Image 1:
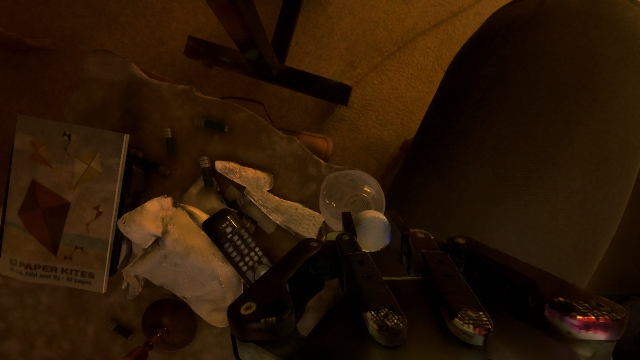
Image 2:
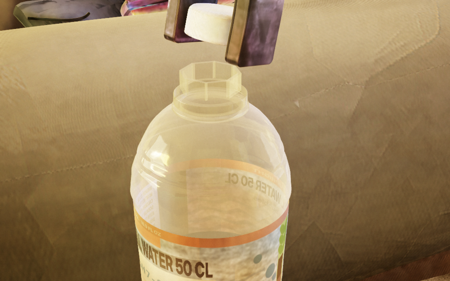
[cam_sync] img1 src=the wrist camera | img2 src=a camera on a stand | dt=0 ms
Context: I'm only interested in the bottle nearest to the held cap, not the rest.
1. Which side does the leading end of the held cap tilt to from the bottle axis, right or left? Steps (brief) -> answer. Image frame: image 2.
Leading end at [221, 37]
10 mm back along its center line: [225, 12]
If it were straight, that would be at [221, 13]
The difference has a component of 4.4 px right
At about 2.59 px/mm, that's 4.4 / 2.59 = 1.7 mm
Its rear end leans asin(1.7 / 10) = 10° that way, so its leading end points left
Final answer: left
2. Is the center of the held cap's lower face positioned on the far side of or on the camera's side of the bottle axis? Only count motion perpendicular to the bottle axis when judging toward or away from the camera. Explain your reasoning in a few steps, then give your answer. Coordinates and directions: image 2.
Image 2: leading end at [221, 37], bottle at [210, 71]
Image 1: leading end at [369, 228], bottle at [360, 211]
Let g be the gap along the axis, d the offset away from image 2's camera, and s the offset to the right in image 2
s ≈ 4.3 mm
In image 2 it looks 13.1 mm out along the axis: 0.93 g + 0.36 d = 13.1
In image 1 it looks 13.5 mm out along the axis: 0.25 g + 0.97 d + 0.02 s = 13.5
Solving: g = 9.7 mm, d = 11.3 mm
Final answer: far side
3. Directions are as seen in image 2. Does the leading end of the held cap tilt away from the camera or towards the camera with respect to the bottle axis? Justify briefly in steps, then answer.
Leading end at [221, 37]
10 mm back along its center line: [225, 12]
If it were straight, that would be at [221, 13]
The difference has a component of 1.1 px away from the camera
At about 0.77 px/mm, that's 1.1 / 0.77 = 1.4 mm
Its rear end leans asin(1.4 / 10) = 8° that way, so its leading end points towards the camera
Final answer: towards
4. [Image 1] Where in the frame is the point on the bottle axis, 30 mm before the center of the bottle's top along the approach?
[368, 219]
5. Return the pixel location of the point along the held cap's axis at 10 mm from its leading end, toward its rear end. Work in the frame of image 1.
[371, 234]
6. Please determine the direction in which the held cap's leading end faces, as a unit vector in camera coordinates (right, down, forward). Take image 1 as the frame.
[0.02, -0.26, 0.97]
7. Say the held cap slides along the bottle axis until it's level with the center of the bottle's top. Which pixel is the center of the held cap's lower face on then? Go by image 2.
[221, 61]
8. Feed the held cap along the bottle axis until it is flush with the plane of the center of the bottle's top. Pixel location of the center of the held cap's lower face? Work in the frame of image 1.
[366, 224]
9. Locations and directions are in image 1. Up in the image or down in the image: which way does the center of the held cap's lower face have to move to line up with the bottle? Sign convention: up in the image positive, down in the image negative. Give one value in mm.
11.0
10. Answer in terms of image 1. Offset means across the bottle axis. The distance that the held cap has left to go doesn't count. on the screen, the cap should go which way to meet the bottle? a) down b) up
b
